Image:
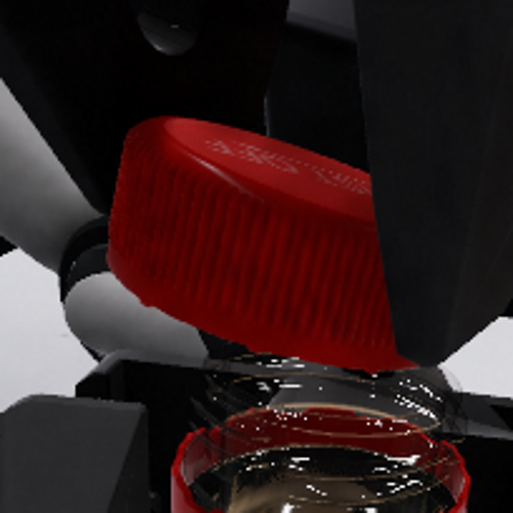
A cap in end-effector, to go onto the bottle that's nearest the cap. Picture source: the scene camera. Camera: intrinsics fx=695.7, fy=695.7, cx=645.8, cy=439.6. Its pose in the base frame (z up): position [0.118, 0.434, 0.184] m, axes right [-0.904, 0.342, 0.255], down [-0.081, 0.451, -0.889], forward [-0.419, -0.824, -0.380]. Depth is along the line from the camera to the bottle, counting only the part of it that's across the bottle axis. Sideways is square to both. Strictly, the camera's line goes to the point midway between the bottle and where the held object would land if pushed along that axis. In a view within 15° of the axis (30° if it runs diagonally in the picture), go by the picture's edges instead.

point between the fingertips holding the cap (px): [310, 273]
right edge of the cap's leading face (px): [446, 345]
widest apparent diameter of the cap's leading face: 353 px
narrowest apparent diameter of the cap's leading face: 102 px
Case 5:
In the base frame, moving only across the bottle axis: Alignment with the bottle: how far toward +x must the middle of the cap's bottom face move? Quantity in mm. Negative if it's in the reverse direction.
-4.7
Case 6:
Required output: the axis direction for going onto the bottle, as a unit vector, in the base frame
[0.00, 0.00, -1.00]
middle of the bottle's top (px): [342, 371]
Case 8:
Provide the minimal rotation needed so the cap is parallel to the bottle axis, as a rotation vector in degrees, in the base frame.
[1, 9, 0]
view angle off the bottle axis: 68.3°
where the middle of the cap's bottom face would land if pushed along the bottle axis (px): [292, 368]
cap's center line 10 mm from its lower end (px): [320, 205]
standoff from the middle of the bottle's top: 6.9 mm
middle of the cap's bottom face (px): [296, 304]
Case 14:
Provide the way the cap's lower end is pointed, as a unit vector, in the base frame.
[0.15, -0.03, -0.99]
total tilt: 8.8°
